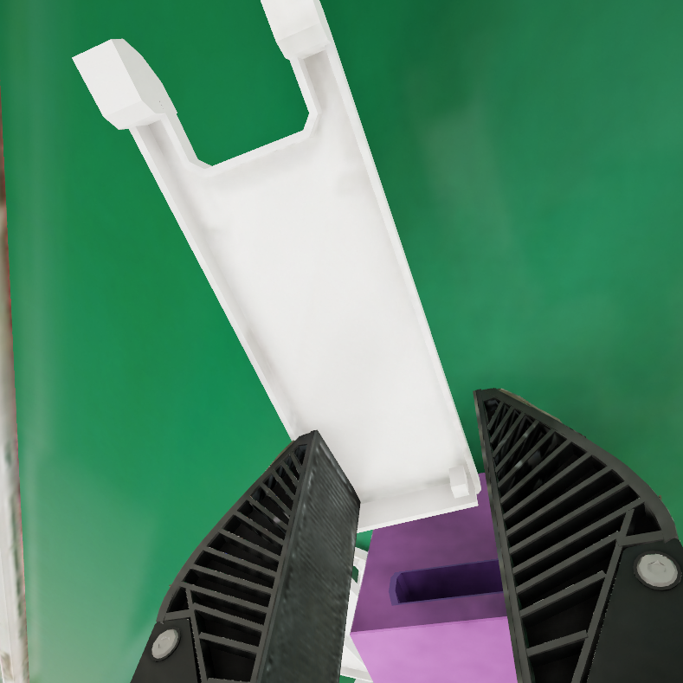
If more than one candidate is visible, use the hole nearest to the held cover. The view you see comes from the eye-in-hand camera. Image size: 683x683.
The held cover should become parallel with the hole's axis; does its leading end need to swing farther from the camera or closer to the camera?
closer
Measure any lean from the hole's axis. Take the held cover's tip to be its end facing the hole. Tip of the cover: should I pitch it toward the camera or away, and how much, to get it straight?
Toward, 3°
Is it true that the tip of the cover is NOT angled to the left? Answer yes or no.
yes
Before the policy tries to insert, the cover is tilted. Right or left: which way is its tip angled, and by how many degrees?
Right, 2 degrees
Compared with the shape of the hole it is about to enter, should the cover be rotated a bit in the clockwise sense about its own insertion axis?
Yes
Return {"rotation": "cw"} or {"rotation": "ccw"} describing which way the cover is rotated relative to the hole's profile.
{"rotation": "ccw"}
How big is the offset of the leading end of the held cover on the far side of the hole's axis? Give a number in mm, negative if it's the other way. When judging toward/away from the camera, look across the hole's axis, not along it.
-8
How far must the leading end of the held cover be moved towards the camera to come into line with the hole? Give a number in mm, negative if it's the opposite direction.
-8
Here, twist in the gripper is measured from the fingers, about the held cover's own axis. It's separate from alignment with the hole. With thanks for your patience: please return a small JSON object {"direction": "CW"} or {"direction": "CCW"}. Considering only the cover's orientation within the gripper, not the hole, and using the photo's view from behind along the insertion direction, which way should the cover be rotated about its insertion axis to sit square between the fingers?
{"direction": "CW"}
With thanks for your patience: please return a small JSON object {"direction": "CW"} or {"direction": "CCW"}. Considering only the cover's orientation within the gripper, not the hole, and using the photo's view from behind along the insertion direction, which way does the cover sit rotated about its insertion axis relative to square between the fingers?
{"direction": "CCW"}
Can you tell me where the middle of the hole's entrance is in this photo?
[459, 580]
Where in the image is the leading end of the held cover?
[407, 507]
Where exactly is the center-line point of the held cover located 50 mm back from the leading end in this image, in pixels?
[331, 330]
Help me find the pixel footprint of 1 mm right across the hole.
3.5
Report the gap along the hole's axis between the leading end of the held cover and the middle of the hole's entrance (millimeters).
36 mm
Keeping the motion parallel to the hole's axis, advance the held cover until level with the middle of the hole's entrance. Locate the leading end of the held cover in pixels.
[446, 608]
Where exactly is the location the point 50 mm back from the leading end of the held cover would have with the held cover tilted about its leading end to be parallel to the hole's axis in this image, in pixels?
[336, 324]
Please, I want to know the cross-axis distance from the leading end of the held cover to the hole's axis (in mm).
10 mm
